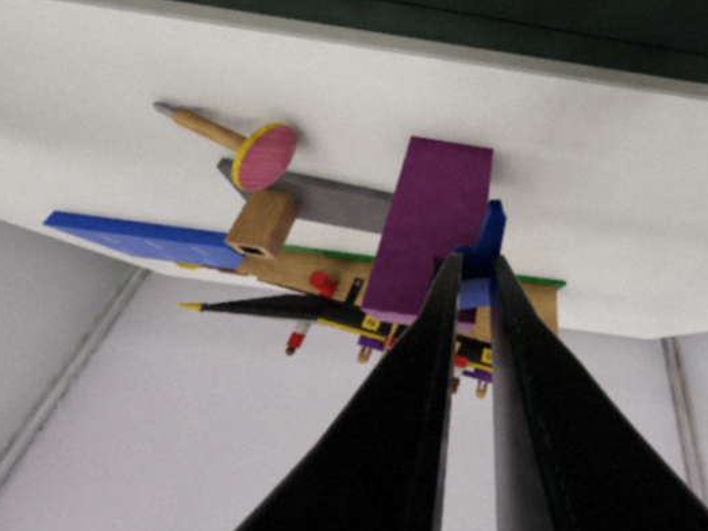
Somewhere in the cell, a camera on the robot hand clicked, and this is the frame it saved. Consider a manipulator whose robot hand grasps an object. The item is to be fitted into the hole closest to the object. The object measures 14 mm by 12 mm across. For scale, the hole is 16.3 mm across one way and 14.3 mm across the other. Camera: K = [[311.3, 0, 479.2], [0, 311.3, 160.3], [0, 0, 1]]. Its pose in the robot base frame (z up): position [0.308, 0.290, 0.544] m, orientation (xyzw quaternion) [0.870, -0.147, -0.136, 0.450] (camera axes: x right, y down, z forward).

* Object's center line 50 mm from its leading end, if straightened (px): [494, 253]
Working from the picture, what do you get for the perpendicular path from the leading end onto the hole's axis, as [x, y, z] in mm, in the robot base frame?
[-9.0, 5.1, -7.2]
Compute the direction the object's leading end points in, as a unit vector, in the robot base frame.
[-0.40, -0.90, 0.16]
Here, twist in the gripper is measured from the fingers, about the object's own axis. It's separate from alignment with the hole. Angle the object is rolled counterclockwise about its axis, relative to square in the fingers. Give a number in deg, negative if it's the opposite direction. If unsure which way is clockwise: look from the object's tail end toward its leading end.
9
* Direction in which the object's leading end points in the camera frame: [-0.04, 0.69, 0.73]
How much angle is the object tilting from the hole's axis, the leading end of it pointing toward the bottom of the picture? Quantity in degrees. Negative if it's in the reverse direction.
10
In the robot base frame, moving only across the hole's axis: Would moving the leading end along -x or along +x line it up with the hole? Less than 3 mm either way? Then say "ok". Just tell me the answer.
-x
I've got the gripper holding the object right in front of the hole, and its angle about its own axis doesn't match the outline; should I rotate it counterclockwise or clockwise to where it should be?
Rotate it 13° clockwise.
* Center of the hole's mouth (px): [449, 275]
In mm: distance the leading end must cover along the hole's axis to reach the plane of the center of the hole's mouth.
Hard to tell from nearly end-on: probably 7 to 22 mm. A side view would help.
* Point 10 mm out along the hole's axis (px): [450, 270]
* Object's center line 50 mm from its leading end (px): [479, 223]
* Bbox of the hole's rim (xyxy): [427, 256, 470, 296]
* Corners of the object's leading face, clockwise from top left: [455, 278], [489, 275], [494, 305], [457, 310]
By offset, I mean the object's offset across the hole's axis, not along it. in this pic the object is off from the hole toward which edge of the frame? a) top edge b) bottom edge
b
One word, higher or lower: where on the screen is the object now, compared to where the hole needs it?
lower
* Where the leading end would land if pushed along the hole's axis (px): [471, 296]
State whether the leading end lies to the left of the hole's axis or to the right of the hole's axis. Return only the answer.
Right
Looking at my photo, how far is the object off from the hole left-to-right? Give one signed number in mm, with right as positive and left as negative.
+10 mm
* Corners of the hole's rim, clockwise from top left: [434, 256], [470, 261], [466, 296], [427, 290]
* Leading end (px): [474, 291]
